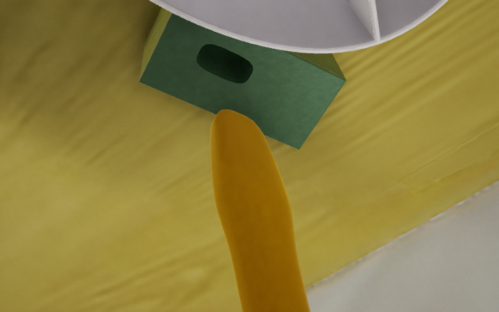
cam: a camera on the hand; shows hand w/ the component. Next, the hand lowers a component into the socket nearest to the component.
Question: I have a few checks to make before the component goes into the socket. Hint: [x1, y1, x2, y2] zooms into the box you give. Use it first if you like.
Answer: [100, 0, 400, 300]
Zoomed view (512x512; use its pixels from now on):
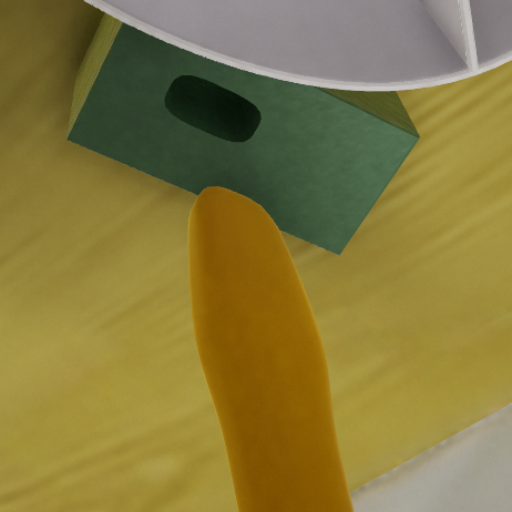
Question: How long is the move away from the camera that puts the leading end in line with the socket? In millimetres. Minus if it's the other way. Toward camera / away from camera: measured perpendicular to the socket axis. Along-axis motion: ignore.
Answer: -7
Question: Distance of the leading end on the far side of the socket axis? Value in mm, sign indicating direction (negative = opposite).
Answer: +7
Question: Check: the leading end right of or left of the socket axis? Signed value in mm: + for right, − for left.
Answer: +1
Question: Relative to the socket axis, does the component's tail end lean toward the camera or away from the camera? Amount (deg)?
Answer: Away, 1 deg
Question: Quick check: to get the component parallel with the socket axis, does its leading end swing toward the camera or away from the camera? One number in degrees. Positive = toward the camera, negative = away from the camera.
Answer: -1
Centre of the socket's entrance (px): (213, 109)
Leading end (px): (228, 200)
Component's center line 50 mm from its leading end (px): (263, 357)
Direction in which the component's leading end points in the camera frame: [-0.13, -0.56, 0.82]
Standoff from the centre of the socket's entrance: 30 mm
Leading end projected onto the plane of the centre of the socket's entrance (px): (219, 135)
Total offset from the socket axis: 7 mm
